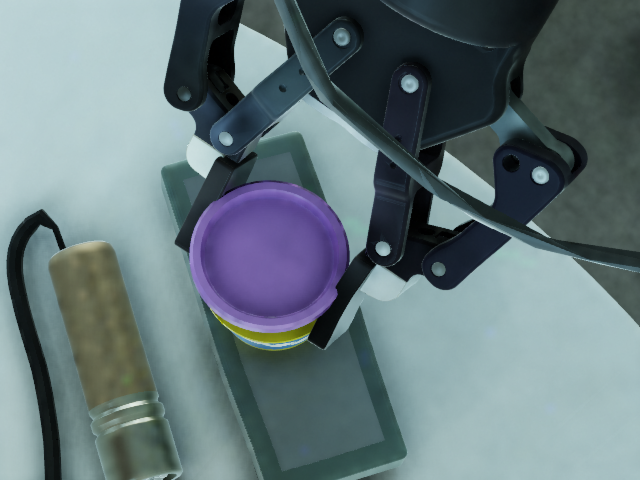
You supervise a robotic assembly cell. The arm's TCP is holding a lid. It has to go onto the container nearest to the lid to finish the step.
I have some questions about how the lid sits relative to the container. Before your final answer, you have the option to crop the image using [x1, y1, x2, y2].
[100, 120, 380, 400]
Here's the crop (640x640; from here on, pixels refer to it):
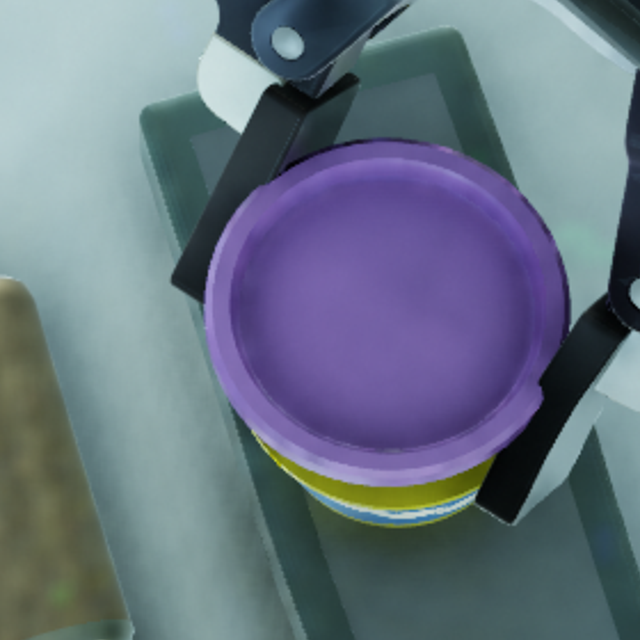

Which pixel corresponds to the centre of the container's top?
(395, 348)

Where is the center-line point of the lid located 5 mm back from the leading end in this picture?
(388, 305)

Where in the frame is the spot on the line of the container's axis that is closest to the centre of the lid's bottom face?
(395, 316)

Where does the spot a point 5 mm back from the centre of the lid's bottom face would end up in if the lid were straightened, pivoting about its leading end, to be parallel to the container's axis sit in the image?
(386, 308)

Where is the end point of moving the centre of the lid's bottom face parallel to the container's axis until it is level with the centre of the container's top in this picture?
(386, 349)

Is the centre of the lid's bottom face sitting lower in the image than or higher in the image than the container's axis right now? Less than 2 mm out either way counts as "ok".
ok

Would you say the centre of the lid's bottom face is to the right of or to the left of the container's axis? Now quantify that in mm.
1.3 mm left

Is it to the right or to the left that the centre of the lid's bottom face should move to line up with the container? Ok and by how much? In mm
1.3 mm right

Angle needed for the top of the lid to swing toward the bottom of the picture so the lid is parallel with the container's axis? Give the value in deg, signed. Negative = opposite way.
4

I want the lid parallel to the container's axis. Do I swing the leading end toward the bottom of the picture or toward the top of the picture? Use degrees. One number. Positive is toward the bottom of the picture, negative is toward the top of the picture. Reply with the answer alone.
-4

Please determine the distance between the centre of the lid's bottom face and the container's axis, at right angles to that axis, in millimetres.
1.3

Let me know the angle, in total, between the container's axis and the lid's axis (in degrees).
5
